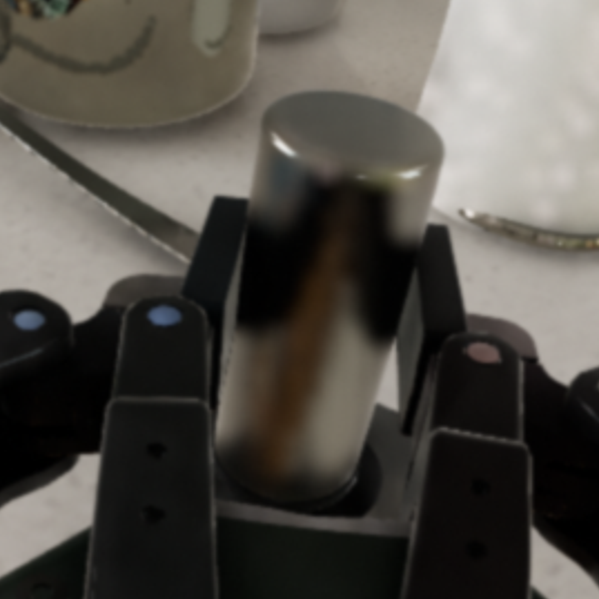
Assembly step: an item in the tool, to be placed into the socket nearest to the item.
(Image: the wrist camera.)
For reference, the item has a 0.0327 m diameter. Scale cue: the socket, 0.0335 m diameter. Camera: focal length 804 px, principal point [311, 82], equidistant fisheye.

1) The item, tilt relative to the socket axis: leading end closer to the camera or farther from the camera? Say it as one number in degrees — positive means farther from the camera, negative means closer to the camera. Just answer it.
-4
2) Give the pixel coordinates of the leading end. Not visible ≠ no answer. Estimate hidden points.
[284, 457]
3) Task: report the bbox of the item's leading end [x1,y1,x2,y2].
[209, 405, 357, 514]
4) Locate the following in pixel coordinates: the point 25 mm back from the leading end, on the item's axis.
[302, 376]
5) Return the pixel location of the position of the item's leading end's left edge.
[211, 440]
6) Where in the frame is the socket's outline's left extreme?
[234, 454]
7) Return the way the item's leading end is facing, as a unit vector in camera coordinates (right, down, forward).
[-0.16, 0.92, 0.36]
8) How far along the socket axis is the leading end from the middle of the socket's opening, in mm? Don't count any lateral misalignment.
3 mm
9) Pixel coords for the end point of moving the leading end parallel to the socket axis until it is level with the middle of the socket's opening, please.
[282, 466]
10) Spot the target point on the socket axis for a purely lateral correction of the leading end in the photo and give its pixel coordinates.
[310, 461]
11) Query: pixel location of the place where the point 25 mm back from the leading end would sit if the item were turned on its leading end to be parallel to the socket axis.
[299, 381]
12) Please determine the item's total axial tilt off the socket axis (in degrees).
4
